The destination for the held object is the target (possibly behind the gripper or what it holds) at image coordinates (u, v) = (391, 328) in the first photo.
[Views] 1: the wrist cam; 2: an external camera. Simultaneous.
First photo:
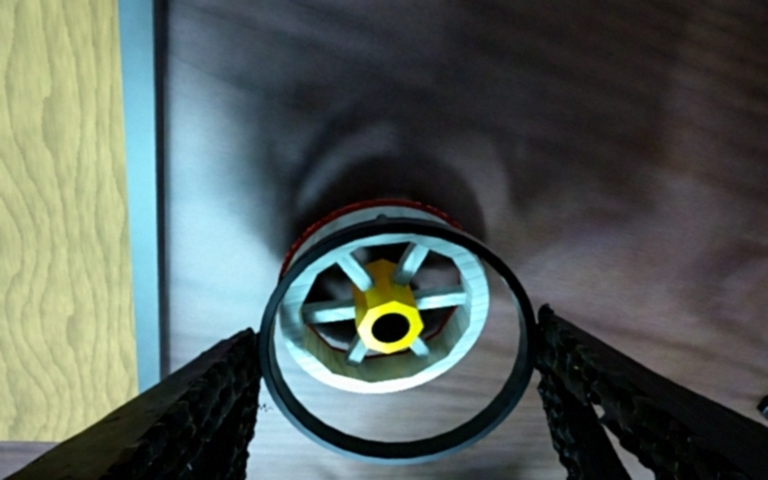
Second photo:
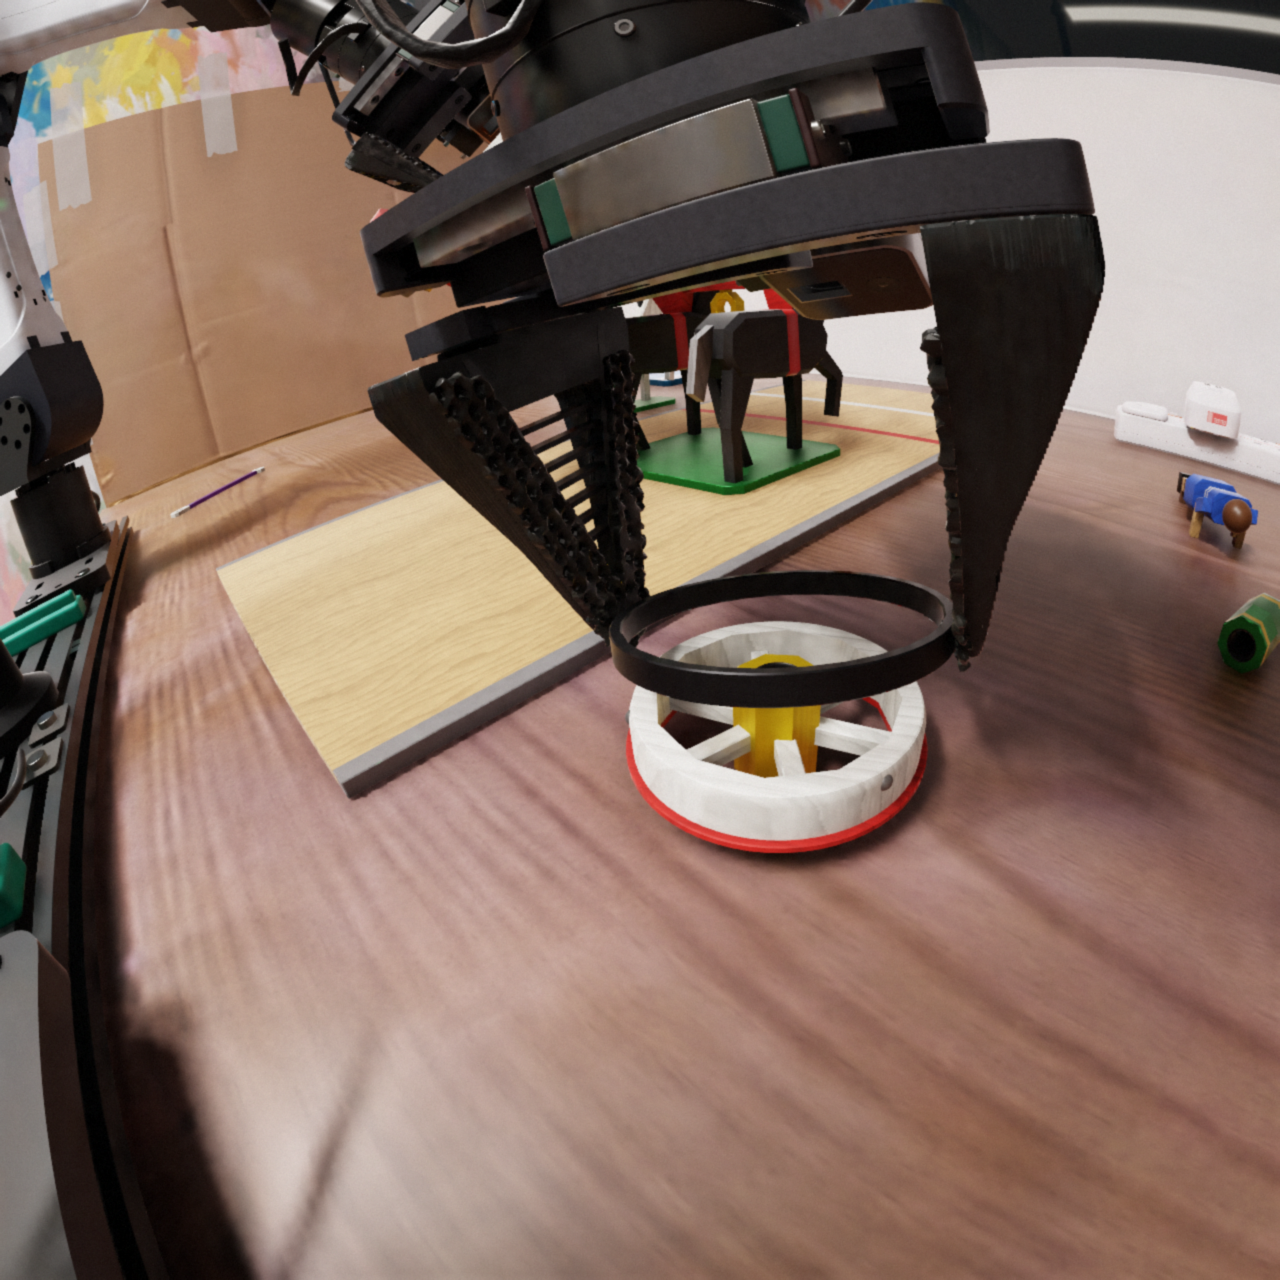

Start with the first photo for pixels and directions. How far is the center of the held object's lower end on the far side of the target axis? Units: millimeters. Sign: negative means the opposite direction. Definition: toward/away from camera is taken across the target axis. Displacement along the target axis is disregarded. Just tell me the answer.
-2.1
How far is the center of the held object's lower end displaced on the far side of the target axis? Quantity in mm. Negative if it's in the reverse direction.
-2.1
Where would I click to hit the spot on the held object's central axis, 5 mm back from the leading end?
(398, 355)
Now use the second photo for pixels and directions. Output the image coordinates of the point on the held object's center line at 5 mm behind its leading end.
(782, 613)
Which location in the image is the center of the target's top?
(778, 677)
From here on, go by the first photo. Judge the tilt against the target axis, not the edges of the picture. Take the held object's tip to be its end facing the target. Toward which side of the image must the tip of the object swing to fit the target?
Left
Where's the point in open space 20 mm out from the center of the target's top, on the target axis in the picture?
(404, 382)
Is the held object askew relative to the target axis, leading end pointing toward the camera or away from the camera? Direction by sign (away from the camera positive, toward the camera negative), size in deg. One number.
11
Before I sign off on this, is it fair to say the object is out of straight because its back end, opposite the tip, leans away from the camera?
No
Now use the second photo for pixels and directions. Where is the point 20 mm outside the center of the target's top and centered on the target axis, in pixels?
(778, 594)
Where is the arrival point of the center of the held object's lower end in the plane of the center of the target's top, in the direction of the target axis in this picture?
(783, 672)
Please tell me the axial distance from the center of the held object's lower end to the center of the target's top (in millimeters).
9.2
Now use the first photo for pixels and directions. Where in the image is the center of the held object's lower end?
(397, 344)
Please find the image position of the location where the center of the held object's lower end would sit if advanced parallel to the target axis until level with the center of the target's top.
(391, 322)
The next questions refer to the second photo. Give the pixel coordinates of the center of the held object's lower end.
(783, 636)
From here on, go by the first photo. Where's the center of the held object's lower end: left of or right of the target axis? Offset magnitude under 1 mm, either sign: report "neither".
neither
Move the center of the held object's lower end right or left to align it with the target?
Left
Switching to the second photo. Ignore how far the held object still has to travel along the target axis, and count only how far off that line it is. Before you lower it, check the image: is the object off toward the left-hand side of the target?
No
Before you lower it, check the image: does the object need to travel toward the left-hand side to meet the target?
Yes
